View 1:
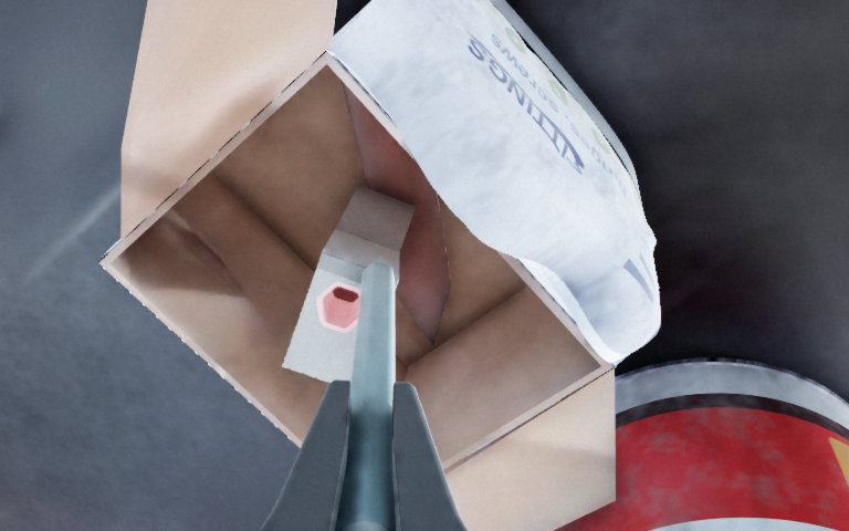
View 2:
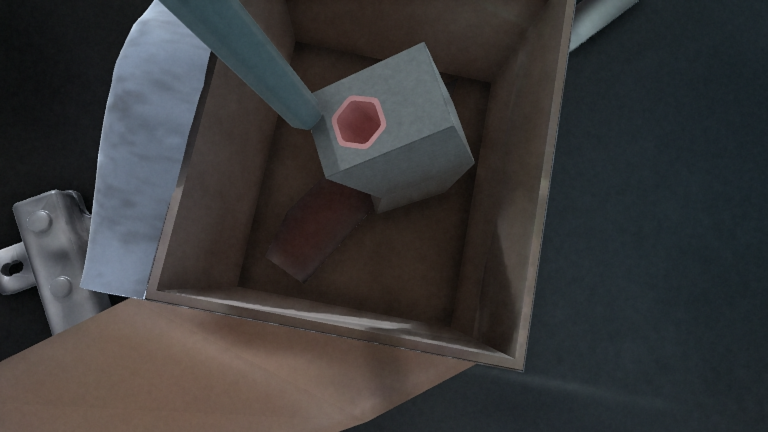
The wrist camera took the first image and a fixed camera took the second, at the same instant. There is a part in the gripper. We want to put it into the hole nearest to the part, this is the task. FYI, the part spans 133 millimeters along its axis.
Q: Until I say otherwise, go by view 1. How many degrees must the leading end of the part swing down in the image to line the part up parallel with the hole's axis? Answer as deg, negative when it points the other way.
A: 8.3

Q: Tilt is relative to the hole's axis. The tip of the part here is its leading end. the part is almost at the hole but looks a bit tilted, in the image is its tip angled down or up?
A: its tip is angled up.

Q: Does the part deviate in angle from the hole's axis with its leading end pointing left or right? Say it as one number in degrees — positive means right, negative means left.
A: -0.4

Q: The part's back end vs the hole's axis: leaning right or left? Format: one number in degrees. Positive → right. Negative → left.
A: 0.4

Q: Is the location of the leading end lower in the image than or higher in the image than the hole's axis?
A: higher
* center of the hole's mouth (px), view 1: (341, 307)
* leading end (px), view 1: (378, 276)
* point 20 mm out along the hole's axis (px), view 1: (335, 325)
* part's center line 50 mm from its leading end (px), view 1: (374, 354)
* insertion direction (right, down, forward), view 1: [-0.03, -0.17, 0.99]
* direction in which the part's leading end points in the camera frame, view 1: [-0.03, -0.31, 0.95]
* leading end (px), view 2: (305, 114)
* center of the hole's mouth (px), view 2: (358, 122)
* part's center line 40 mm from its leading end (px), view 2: (217, 18)
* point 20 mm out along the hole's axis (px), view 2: (323, 95)
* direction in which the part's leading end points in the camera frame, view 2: [0.18, 0.16, 0.97]
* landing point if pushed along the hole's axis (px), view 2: (308, 116)
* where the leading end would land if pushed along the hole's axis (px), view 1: (378, 275)

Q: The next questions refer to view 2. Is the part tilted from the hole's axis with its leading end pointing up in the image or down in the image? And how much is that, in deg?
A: down, 5.5°

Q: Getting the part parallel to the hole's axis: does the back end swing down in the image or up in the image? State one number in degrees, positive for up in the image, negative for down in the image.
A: -5.5
